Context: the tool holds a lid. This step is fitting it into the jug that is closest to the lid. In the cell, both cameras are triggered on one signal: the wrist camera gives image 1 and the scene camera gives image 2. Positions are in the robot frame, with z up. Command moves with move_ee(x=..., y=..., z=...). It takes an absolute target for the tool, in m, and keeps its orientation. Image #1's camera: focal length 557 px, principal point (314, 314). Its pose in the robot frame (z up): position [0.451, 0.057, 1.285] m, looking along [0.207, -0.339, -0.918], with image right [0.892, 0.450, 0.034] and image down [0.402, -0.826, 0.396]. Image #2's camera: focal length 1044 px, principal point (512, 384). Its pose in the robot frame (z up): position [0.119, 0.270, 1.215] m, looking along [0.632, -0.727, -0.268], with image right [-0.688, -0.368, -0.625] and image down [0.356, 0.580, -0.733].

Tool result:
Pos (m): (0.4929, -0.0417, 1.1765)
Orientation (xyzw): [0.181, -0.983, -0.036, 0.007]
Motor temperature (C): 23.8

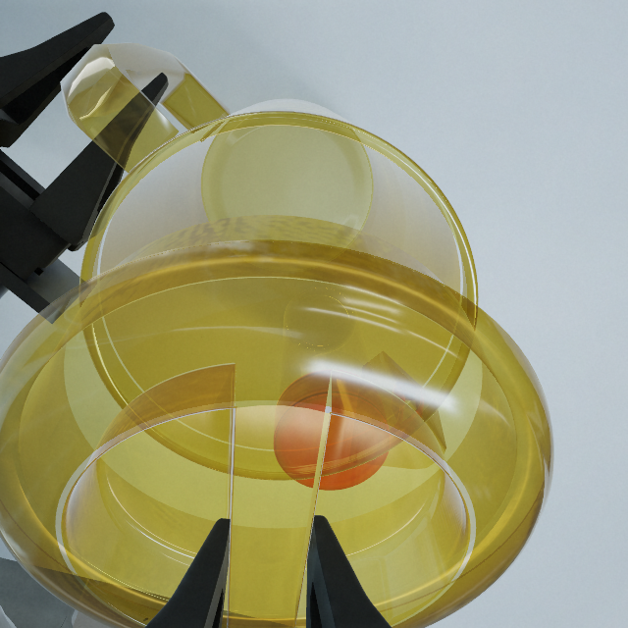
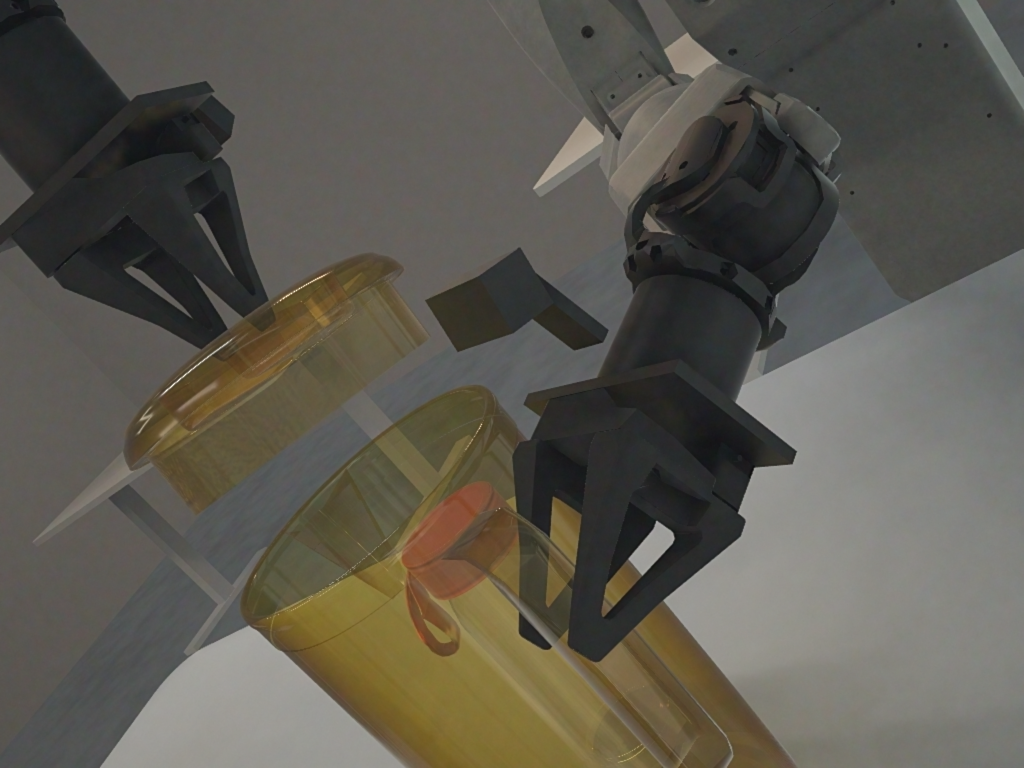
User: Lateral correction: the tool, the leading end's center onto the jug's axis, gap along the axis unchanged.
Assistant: move_ee(x=0.4886, y=-0.0303, z=1.1765)

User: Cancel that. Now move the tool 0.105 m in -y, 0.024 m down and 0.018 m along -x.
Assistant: move_ee(x=0.4749, y=-0.1467, z=1.1525)

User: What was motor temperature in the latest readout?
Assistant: 23.8 C
